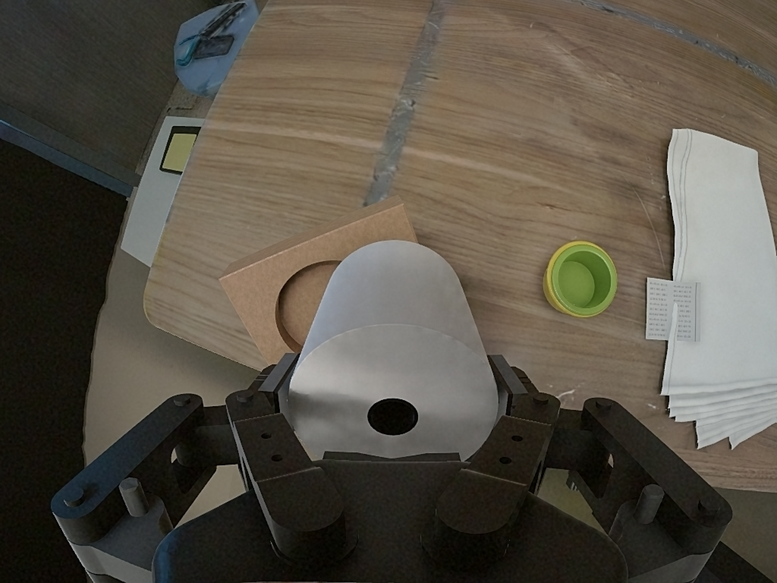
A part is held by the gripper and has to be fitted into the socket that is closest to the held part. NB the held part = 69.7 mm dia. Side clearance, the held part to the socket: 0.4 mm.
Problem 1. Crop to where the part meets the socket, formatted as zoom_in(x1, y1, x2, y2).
zoom_in(190, 100, 530, 440)
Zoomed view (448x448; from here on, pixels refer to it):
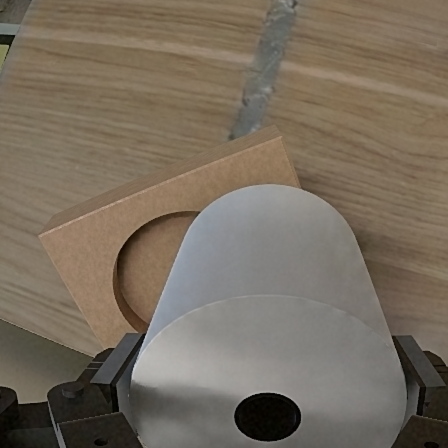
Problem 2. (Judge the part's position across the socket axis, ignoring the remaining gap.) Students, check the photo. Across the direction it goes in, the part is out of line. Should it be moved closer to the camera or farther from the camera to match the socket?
Farther
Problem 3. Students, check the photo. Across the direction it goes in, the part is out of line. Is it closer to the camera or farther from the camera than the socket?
Closer
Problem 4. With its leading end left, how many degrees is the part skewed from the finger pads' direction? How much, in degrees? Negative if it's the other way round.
0
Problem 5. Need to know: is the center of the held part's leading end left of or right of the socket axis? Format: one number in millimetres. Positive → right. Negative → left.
32.5
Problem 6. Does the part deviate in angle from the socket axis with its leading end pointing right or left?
Right
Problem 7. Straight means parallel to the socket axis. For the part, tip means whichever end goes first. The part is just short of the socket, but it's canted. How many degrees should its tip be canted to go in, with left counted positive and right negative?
+7°
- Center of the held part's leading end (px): (269, 272)
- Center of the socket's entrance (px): (191, 286)
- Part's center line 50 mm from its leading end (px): (268, 347)
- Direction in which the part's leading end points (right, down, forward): [0.02, -0.41, 0.91]
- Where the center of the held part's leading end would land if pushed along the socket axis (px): (262, 243)
